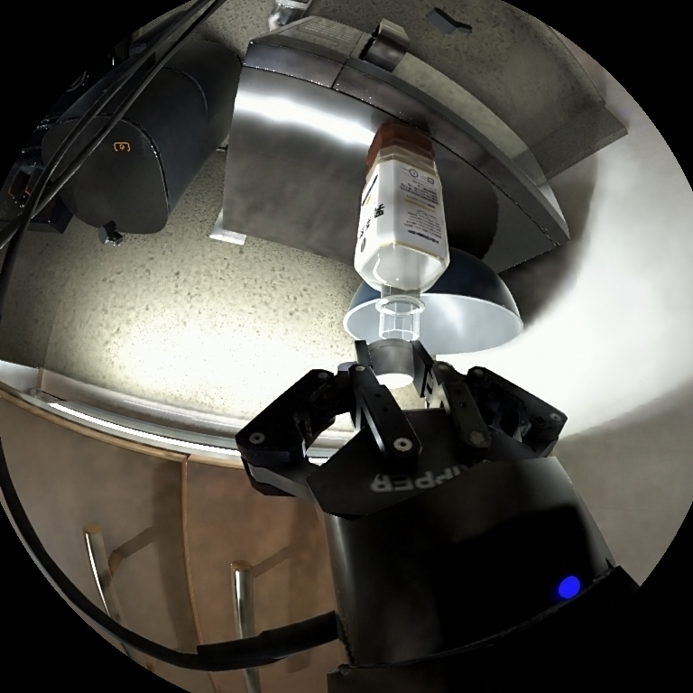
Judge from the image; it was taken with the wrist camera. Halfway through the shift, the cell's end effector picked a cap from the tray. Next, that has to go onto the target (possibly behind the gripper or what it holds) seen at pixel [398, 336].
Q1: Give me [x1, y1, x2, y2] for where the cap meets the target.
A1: [340, 310, 450, 420]
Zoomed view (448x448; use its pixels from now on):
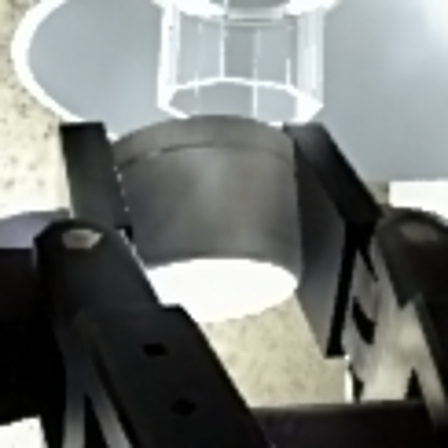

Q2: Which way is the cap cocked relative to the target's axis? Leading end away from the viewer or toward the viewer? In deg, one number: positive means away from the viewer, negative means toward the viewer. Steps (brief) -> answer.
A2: If it were straight, the cap would be seen about 76° from end-on
It's seen about 64° from end-on
Its back end leans 76 - 64 = 12° toward the viewer, so its leading end points away from the viewer
Answer: 12

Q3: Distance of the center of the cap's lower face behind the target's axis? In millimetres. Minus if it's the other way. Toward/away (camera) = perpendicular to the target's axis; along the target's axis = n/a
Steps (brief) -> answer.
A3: Leading end at [195, 161], target at [237, 105]
Gap along the axis ≈ 8.4 mm
Pushed straight on, it lands at [198, 110]
Its miss has a component of 7.1 px away from the viewer
Scale that way ≈ 1.84 px/mm
Offset = 7.1 / 1.84 = 3.9 mm
Answer: 3.9

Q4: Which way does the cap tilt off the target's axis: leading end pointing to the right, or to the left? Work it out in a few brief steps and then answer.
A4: Leading end at [195, 161]
20 mm back along its center line: [205, 280]
If it were straight, that would be at [185, 286]
The difference has a component of 19.6 px to the right
At about 6.49 px/mm, that's 19.6 / 6.49 = 3.0 mm
Its back end leans asin(3.0 / 20) = 9° that way, so its leading end points to the left
Answer: Left
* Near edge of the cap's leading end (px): [193, 113]
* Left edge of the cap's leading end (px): [96, 168]
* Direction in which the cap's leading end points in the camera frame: [-0.01, -0.89, 0.45]
